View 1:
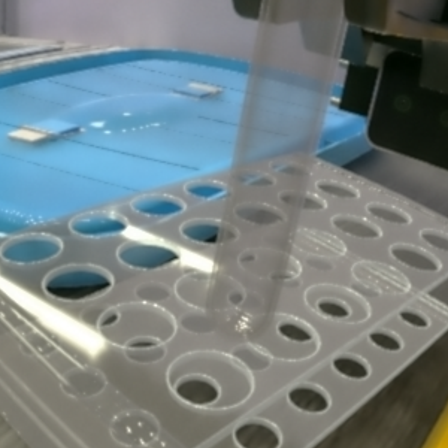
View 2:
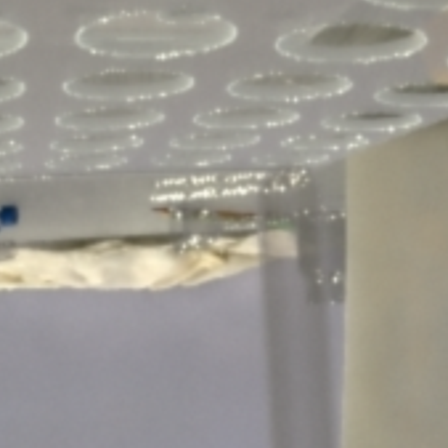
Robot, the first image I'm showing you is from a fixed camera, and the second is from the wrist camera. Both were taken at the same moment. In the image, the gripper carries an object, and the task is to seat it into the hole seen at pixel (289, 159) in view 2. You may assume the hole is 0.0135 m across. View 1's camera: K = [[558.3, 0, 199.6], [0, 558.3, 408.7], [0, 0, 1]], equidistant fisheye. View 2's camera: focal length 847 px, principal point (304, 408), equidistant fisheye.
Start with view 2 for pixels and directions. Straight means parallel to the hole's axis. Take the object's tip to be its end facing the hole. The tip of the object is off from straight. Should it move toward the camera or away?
toward
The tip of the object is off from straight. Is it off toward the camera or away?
away
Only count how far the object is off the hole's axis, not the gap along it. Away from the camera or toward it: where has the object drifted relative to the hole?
Toward it
